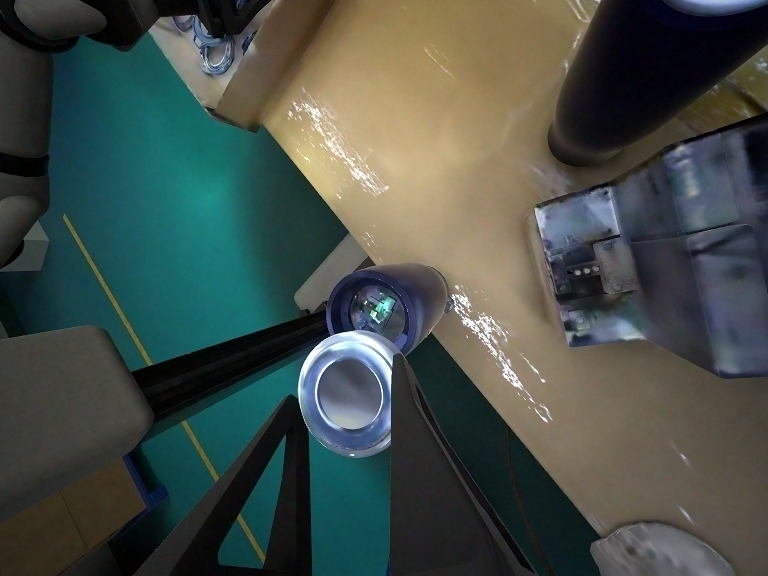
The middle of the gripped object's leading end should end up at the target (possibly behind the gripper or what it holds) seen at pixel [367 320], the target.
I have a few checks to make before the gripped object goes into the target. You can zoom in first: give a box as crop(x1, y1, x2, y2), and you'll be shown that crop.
crop(290, 250, 530, 490)
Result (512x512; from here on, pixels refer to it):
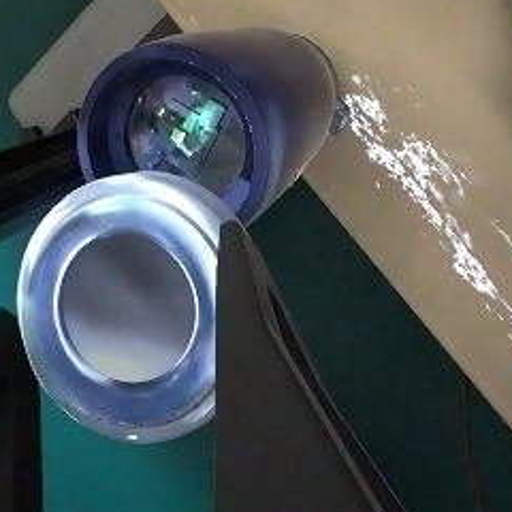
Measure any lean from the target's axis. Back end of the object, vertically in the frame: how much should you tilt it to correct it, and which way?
12.4°, down
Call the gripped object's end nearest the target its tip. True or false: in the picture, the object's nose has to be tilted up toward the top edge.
True
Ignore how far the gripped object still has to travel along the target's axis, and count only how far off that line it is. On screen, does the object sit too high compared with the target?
No
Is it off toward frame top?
No
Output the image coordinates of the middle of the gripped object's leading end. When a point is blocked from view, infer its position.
(149, 289)
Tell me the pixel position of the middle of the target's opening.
(165, 149)
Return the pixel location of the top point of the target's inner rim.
(164, 57)
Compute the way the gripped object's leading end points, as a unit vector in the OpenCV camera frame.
[0.26, 0.10, 0.96]
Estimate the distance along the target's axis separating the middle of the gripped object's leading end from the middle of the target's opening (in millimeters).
43.3 mm
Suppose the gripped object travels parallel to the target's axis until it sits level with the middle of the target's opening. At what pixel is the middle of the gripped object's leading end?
(210, 227)
